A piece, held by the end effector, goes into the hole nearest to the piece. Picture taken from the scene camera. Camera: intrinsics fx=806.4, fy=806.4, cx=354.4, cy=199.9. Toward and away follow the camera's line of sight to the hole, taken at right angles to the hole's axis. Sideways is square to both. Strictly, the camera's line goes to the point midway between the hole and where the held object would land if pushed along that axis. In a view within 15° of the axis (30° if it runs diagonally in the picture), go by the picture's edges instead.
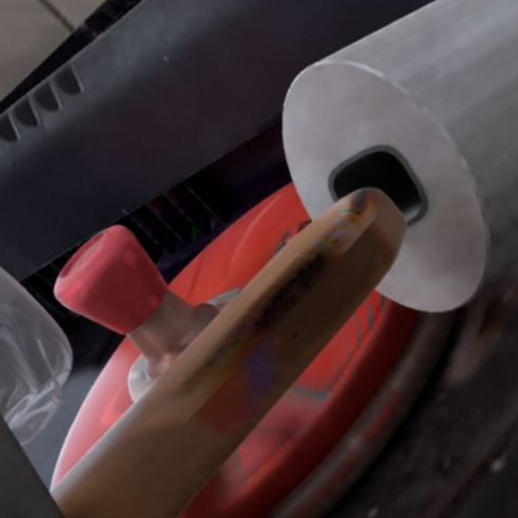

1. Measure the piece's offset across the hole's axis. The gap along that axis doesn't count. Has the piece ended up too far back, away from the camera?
No

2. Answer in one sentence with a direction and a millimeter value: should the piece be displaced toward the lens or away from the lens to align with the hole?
It should be displaced 9 mm away from the lens.

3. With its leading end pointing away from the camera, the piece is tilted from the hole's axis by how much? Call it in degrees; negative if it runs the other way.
+6

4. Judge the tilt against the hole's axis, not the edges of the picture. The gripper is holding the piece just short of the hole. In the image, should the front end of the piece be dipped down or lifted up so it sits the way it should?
down

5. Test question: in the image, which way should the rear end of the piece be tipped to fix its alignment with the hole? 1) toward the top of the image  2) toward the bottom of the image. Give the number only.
1
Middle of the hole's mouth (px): (374, 193)
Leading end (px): (373, 214)
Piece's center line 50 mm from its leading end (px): (213, 396)
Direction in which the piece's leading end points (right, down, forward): [0.54, -0.58, 0.61]
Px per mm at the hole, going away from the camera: 2.6
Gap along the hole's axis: 9 mm
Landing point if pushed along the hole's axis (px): (404, 193)
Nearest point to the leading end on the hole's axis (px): (344, 214)
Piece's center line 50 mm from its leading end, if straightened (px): (168, 357)
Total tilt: 12°
